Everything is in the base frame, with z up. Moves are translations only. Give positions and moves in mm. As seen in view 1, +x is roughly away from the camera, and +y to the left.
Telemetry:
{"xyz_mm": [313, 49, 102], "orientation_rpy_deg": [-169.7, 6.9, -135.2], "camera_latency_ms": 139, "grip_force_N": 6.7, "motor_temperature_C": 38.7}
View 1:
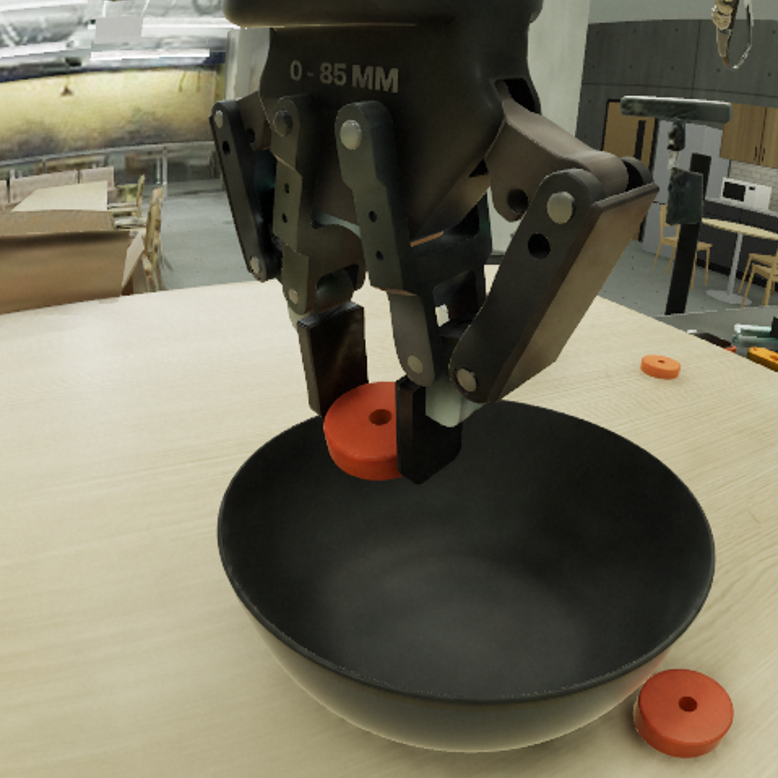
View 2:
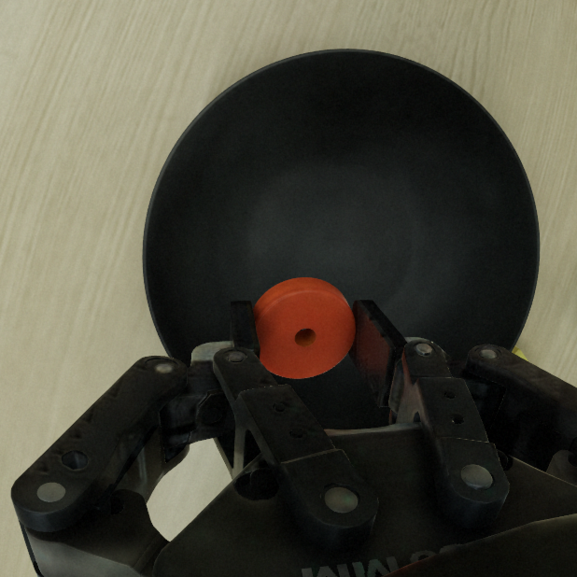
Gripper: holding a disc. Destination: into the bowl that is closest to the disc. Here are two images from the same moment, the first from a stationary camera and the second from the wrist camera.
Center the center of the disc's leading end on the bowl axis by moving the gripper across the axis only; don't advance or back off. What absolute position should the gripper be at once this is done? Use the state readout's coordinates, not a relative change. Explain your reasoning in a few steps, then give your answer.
Now at [313, 49, 102]
Move by [-4, -30, 0]
x: 313 - 4 = 309
y: 49 - 30 = 19
z: 102 + 0 = 102
Answer: [309, 19, 102]
